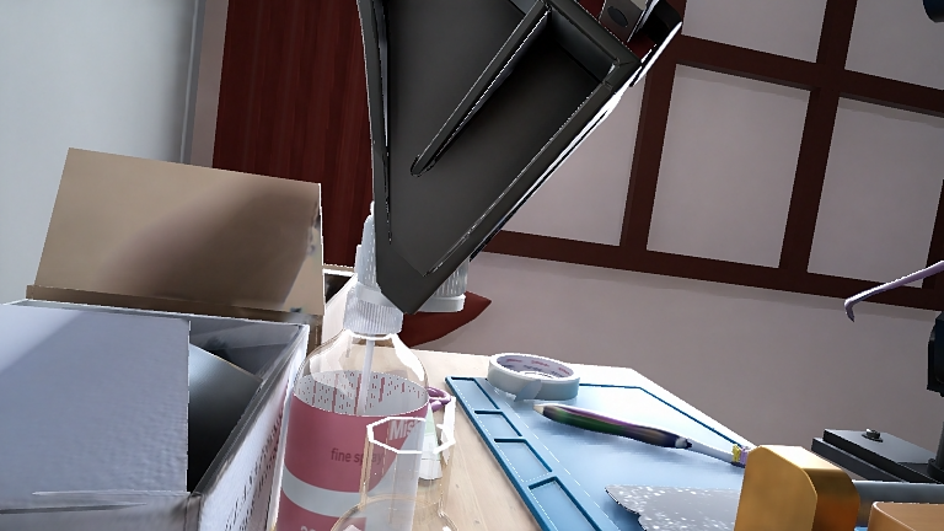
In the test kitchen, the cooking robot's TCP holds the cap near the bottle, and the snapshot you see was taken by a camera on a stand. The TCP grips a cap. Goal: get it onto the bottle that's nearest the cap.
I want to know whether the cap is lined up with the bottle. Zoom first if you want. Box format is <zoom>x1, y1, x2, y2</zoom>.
<zoom>210, 230, 500, 520</zoom>
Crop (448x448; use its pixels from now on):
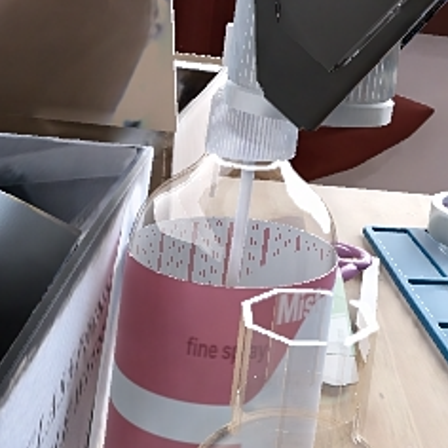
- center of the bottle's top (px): (309, 314)
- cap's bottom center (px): (308, 109)
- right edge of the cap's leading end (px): (390, 120)
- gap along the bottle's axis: 38.6 mm
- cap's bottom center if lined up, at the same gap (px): (335, 116)
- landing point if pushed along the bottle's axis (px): (282, 304)
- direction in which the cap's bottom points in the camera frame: [-0.14, 0.99, 0.07]
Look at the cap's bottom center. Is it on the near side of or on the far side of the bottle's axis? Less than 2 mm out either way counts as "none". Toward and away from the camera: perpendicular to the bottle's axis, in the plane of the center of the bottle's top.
far side
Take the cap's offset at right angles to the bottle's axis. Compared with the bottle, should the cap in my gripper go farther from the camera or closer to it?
It should go closer to the camera.
